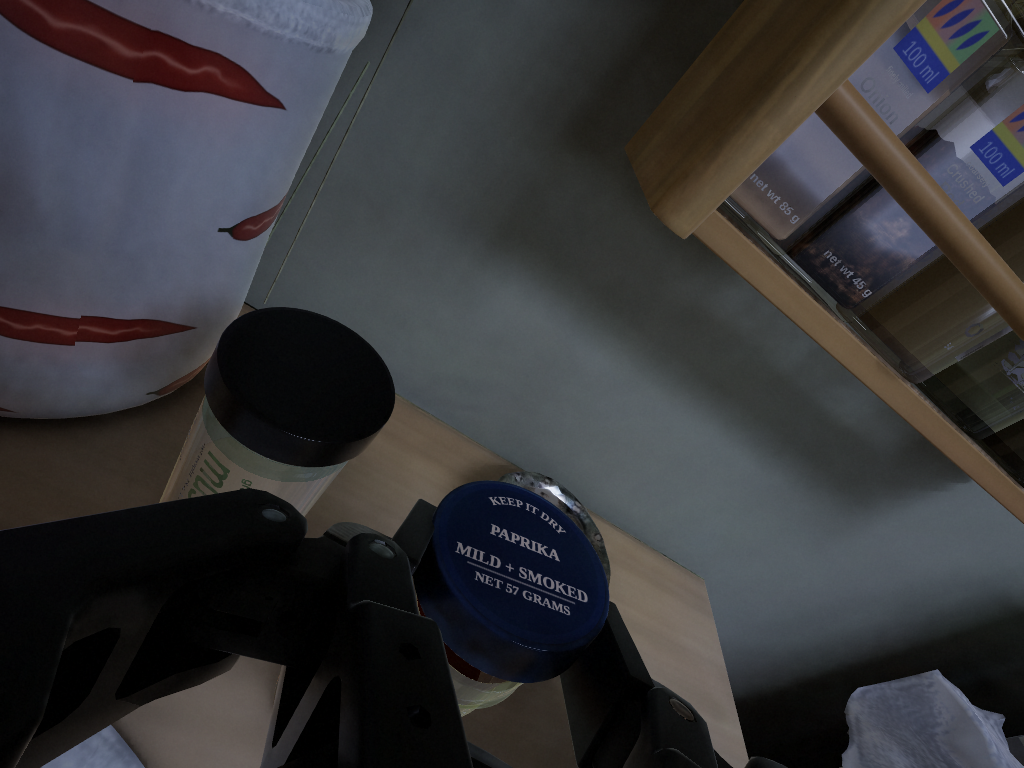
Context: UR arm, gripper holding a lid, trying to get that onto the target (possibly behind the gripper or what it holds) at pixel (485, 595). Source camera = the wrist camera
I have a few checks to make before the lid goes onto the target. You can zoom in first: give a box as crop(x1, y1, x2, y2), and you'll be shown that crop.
crop(270, 368, 670, 768)
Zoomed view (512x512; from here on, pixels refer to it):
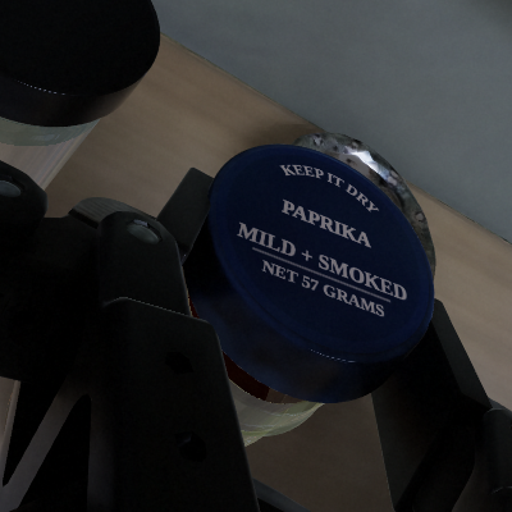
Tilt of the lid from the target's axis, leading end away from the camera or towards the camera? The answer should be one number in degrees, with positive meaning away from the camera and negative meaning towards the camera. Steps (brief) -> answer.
Leading end at (298,274)
10 mm back along its center line: (320,243)
If it were straight, that would be at (328,254)
The difference has a component of 0.1 px towards the camera
At about 3.51 px/mm, that's 0.1 / 3.51 = 0.0 mm
Its tail end leans asin(0.0 / 10) = 0° that way
Answer: 0
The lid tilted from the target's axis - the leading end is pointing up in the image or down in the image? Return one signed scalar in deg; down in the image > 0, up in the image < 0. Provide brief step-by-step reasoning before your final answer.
Leading end at (298,274)
10 mm back along its center line: (320,243)
If it were straight, that would be at (328,254)
The difference has a component of 13.1 px up in the image
At about 5.27 px/mm, that's 13.1 / 5.27 = 2.5 mm
Its tail end leans asin(2.5 / 10) = 14° that way, so its leading end points down in the image
Answer: 14
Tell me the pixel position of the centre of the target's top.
(275,291)
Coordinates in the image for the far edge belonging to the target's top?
(337,249)
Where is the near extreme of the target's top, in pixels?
(193,346)
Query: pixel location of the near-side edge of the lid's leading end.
(208,334)
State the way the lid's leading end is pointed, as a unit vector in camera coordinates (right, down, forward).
[-0.44, 0.79, 0.43]
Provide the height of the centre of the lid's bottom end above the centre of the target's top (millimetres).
7.7 mm
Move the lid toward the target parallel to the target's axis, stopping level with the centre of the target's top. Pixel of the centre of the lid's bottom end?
(277,288)
